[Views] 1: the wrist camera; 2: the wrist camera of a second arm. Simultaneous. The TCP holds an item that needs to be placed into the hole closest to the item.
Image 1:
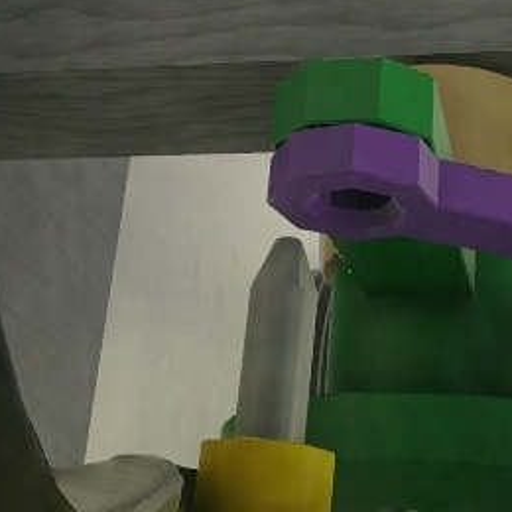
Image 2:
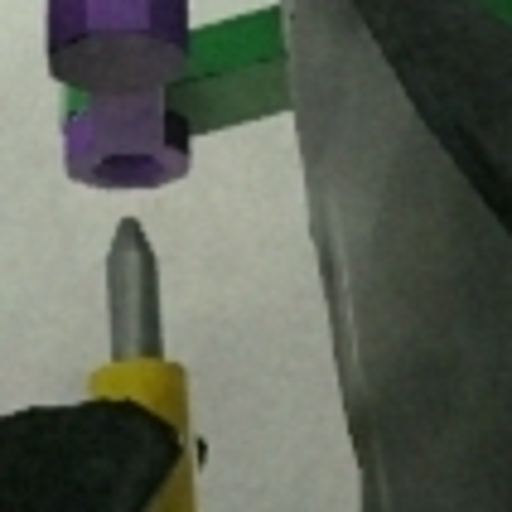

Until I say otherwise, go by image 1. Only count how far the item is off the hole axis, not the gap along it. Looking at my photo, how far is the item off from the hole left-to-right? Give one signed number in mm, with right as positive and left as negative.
-7 mm
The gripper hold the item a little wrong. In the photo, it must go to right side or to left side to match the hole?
Right side
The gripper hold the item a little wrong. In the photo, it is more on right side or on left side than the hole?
Left side
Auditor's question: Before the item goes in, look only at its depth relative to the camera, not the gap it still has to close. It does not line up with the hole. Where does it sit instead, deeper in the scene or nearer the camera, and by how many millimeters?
Nearer the camera, 2 mm
